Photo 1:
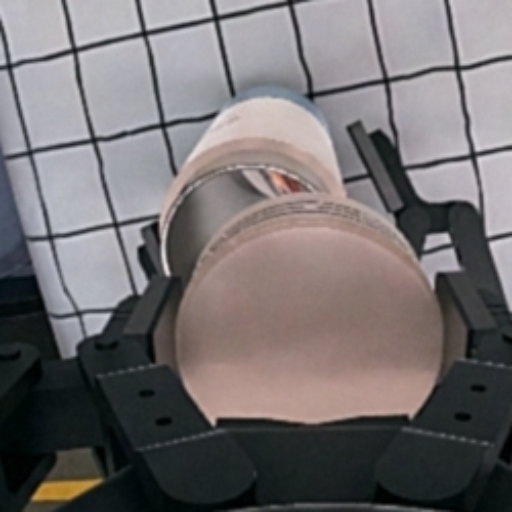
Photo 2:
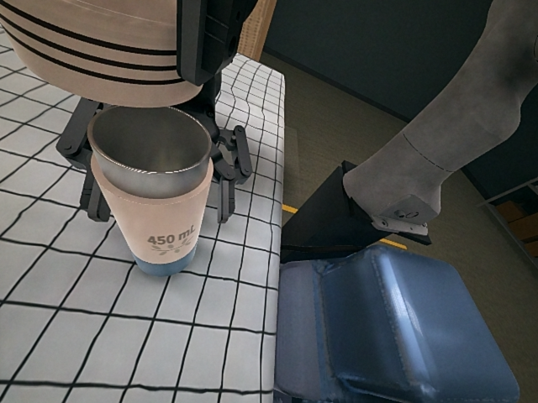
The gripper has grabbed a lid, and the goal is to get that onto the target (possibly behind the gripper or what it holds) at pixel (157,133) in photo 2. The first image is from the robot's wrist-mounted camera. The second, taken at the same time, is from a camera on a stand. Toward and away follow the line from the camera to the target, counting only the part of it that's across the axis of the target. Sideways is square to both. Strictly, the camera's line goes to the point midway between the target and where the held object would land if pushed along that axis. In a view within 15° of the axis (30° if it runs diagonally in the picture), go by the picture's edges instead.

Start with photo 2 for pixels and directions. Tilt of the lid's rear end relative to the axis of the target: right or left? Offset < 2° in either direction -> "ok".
ok
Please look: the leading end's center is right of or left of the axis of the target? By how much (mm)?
left, 8.7 mm
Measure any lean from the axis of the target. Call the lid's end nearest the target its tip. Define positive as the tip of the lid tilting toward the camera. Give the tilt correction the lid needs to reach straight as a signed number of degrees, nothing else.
2.2
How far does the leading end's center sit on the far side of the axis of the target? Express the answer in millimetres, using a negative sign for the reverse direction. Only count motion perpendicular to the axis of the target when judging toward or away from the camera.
+14.9
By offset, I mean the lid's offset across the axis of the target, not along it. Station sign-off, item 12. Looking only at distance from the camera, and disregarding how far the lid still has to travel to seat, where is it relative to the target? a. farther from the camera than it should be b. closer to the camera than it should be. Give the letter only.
a
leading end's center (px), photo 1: (308, 308)
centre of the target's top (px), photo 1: (252, 254)
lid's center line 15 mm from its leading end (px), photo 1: (309, 330)
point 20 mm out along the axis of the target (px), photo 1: (248, 279)
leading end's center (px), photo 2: (126, 59)
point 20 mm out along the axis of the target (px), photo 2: (154, 96)
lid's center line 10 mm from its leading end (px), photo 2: (120, 31)
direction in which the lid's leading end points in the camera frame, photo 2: [-0.36, 0.52, 0.78]
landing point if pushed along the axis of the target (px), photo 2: (135, 113)
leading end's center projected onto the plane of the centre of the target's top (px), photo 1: (306, 273)
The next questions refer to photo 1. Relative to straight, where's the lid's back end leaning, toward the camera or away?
It's leaning toward the camera.
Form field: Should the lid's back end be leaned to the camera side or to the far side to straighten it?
The back end should be leaned 2.6° to the far side.
